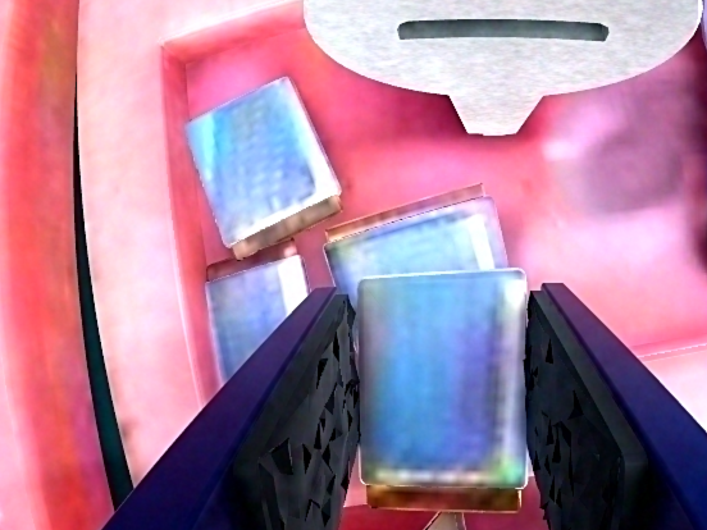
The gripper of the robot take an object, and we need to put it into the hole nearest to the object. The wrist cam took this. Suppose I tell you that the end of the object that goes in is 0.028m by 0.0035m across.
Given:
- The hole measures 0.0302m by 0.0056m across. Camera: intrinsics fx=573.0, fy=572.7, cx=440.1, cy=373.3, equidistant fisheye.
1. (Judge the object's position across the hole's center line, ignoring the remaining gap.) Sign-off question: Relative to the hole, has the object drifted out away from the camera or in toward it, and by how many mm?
Out away from the camera, 17.6 mm
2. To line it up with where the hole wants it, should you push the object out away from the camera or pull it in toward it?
Pull in
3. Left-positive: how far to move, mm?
-10.0 mm
